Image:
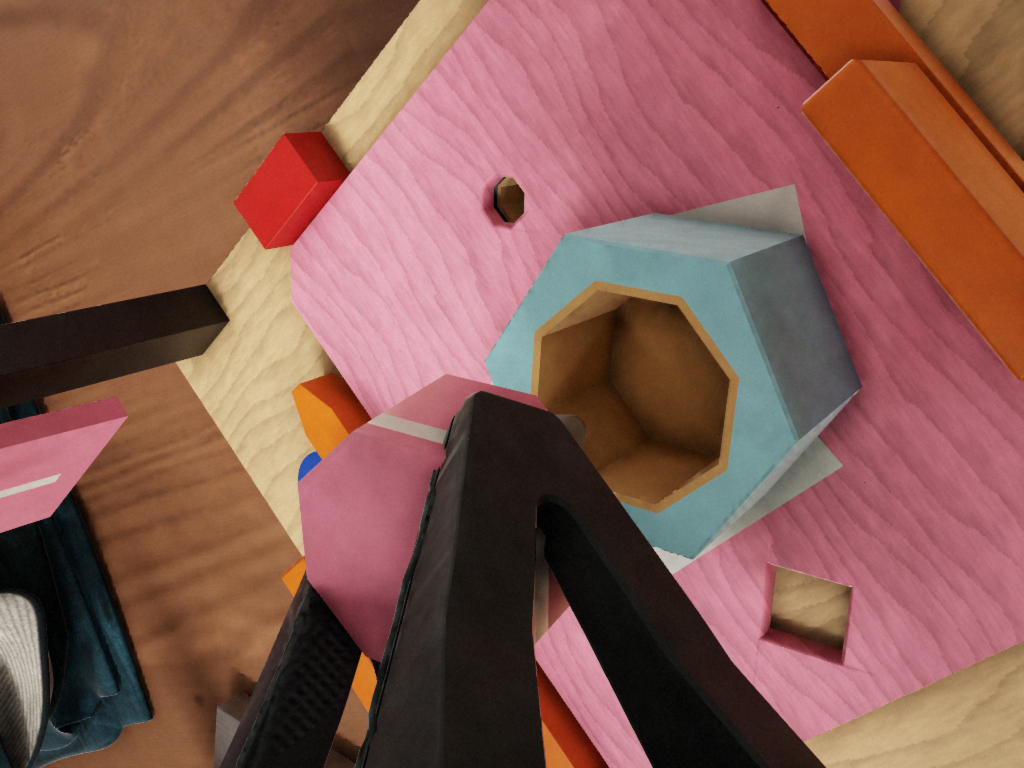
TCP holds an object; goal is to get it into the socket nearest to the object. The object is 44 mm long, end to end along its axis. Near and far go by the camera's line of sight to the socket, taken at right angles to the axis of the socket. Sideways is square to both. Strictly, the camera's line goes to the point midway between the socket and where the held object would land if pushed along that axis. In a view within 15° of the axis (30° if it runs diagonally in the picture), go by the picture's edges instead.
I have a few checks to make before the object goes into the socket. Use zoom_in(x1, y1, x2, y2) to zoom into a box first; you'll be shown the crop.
zoom_in(340, 200, 840, 700)
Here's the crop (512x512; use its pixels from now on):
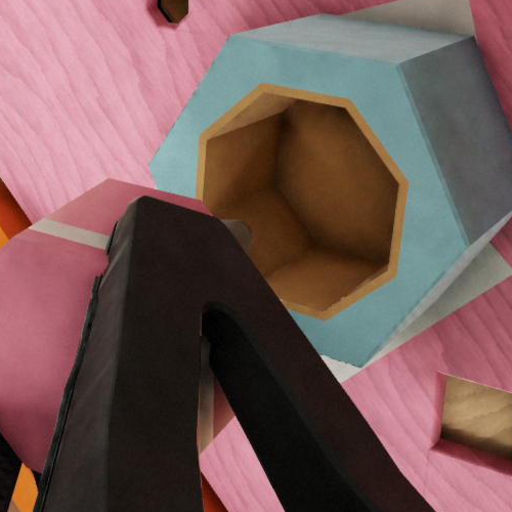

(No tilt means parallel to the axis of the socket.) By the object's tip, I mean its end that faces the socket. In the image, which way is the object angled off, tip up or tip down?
Tip up

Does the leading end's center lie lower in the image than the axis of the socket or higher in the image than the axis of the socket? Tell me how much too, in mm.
0.1 mm lower

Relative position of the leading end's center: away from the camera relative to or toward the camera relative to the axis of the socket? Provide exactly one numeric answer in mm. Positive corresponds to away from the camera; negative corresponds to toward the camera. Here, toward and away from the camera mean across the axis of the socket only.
1.5

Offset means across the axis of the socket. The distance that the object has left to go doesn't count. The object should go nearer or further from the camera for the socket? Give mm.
Nearer, 1.5 mm.

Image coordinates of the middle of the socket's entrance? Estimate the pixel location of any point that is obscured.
(293, 203)

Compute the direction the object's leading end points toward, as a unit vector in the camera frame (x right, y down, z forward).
[0.51, -0.35, 0.78]

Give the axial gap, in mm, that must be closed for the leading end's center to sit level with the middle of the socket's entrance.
14.7 mm

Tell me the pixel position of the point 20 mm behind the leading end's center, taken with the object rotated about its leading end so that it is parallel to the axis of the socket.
(164, 272)

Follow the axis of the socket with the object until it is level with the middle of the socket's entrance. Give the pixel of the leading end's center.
(286, 207)
